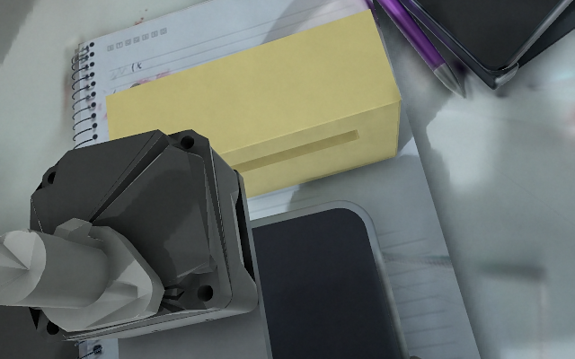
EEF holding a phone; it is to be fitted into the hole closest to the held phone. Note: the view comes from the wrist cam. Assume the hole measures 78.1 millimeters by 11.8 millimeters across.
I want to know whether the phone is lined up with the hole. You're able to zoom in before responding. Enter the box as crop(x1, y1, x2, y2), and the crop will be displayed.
crop(100, 10, 440, 350)
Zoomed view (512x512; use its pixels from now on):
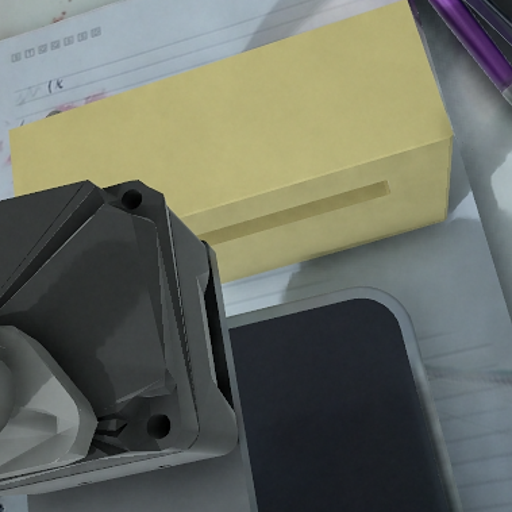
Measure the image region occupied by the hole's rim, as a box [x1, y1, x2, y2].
[142, 179, 391, 261]
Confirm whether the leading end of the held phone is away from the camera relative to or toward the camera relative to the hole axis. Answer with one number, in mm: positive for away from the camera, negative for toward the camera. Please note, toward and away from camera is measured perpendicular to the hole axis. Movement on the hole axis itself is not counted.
-1
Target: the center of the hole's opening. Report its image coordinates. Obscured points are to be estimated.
(267, 222)
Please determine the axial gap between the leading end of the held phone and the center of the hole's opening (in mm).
27
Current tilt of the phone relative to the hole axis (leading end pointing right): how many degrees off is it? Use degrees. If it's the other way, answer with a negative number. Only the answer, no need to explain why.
+1
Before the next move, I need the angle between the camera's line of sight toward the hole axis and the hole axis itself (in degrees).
68
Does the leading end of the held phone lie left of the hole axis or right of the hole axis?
Left
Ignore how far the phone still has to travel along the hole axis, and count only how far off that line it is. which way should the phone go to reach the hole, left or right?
right
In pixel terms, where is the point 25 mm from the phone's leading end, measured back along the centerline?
(288, 393)
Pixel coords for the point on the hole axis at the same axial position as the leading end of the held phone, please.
(286, 306)
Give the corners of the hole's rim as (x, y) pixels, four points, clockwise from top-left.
(142, 251), (388, 179), (391, 193), (158, 261)
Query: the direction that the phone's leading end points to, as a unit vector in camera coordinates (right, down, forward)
[-0.21, -0.94, 0.26]
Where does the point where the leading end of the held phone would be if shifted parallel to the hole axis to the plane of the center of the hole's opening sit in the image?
(252, 224)
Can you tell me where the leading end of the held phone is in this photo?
(271, 308)
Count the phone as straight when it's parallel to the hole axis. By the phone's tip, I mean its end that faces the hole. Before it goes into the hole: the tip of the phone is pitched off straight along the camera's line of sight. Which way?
Toward the lens
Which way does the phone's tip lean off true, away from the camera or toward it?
Toward
